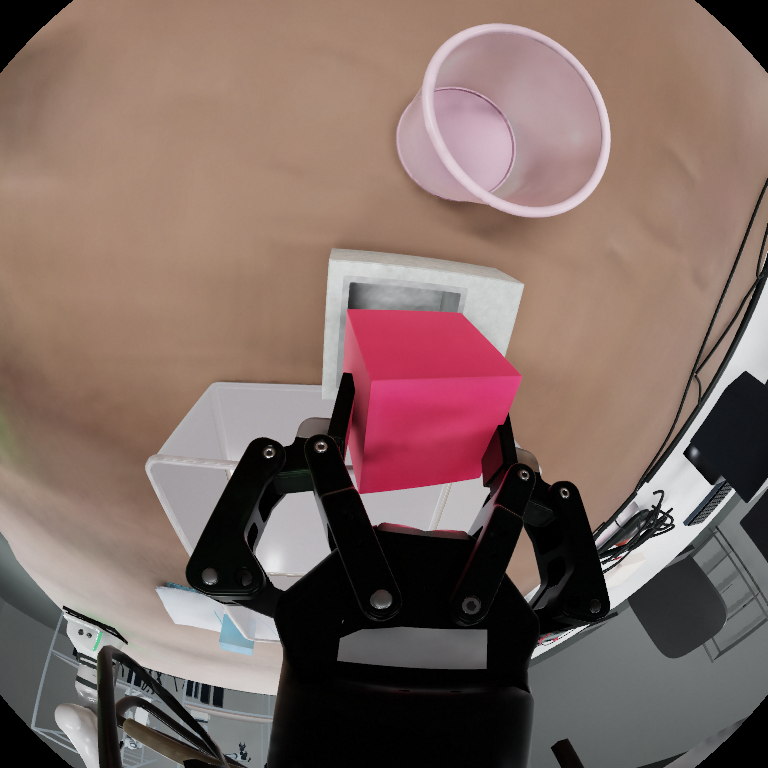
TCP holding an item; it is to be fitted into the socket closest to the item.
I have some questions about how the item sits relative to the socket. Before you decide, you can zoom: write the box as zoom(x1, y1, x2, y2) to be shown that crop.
zoom(220, 200, 520, 500)
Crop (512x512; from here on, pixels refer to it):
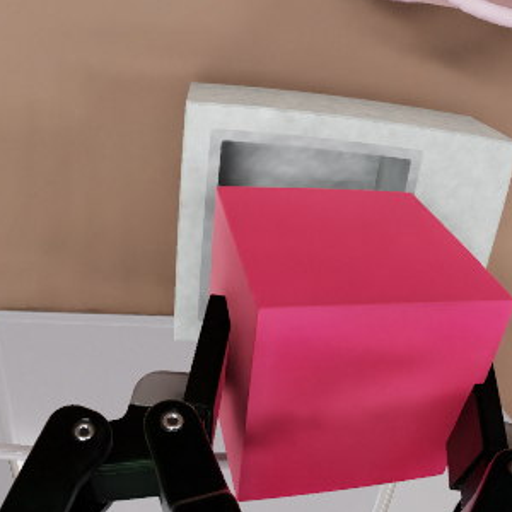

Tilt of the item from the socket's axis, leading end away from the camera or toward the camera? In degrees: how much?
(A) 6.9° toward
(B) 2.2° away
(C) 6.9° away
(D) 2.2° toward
A

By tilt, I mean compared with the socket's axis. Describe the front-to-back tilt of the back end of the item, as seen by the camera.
Leaning away from the camera

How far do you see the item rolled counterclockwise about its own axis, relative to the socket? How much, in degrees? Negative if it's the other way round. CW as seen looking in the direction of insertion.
0.9

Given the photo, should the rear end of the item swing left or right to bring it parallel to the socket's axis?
left

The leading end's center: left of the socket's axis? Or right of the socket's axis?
left

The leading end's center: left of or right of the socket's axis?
left

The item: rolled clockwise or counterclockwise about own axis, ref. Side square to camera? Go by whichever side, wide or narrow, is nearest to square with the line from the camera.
clockwise
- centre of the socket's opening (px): [306, 238]
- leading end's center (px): [305, 276]
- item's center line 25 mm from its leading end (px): [327, 321]
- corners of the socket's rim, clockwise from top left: [221, 140], [411, 159], [376, 321], [207, 313]
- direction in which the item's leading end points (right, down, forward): [-0.22, -0.57, 0.79]
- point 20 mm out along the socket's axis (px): [316, 262]
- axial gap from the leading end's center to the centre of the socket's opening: 20.0 mm
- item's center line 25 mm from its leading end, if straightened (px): [318, 316]
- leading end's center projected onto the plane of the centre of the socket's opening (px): [296, 250]
